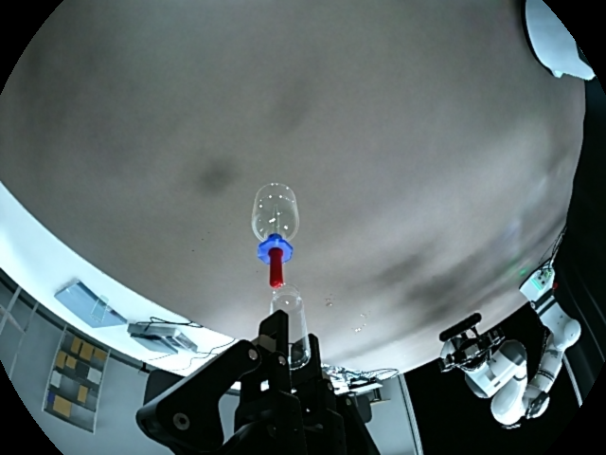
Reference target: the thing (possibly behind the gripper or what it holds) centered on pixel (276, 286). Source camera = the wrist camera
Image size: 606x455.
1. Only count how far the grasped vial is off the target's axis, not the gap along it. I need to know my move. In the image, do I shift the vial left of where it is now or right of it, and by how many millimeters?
Left of it, 8.8 mm
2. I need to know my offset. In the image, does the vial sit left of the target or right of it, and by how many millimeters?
Right of it, 8.8 mm
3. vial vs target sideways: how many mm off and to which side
8.8 mm, right
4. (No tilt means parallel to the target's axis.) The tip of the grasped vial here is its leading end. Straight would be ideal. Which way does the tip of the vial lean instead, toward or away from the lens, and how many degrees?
Away from the lens, 22°
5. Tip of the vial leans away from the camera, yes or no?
Yes
